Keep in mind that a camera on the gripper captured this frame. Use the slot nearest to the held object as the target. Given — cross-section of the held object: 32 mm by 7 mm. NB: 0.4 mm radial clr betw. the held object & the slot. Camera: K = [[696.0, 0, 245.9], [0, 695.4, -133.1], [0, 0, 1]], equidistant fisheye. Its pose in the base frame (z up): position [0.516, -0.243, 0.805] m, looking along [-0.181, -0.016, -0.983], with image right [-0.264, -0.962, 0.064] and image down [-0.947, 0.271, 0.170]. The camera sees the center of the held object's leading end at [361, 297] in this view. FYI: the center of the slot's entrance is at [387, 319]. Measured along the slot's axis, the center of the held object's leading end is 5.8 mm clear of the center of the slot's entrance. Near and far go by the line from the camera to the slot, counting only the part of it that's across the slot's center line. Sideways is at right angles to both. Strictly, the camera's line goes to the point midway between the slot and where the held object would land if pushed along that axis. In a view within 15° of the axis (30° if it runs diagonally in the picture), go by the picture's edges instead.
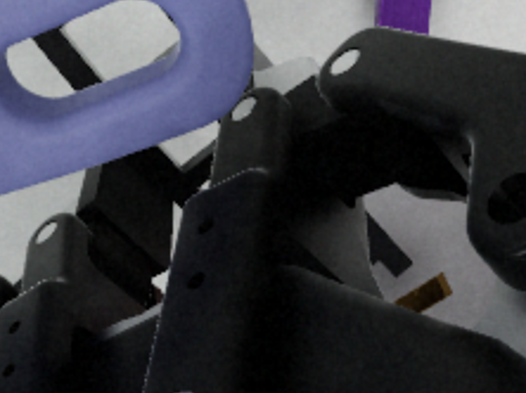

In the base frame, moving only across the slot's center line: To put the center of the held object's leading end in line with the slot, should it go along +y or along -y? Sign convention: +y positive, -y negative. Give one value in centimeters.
-0.2
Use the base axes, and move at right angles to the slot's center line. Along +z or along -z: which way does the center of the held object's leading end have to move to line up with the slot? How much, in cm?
0.6 cm +z
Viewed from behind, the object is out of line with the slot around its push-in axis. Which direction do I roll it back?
Clockwise
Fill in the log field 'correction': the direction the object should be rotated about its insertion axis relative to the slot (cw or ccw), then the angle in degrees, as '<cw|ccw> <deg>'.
cw 15
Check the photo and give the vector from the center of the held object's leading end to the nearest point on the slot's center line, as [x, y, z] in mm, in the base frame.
[1.0, -2.5, 6.3]
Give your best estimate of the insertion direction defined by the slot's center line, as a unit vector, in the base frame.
[-0.93, -0.37, 0.00]
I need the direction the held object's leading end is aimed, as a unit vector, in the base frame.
[-0.93, -0.37, 0.10]
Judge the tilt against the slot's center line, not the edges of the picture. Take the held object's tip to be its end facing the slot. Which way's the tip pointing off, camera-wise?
Toward the camera.
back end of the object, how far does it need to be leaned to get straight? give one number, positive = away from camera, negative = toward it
-5°
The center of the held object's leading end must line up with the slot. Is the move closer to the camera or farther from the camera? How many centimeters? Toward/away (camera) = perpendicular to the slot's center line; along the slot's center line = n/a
0.7 cm closer
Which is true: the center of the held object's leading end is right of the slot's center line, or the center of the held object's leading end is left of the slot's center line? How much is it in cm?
0.0 cm
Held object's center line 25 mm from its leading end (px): [307, 241]
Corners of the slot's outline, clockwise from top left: [331, 338], [436, 276], [445, 296], [336, 358]
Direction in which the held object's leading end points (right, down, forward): [0.60, 0.79, 0.08]
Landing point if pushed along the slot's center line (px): [373, 307]
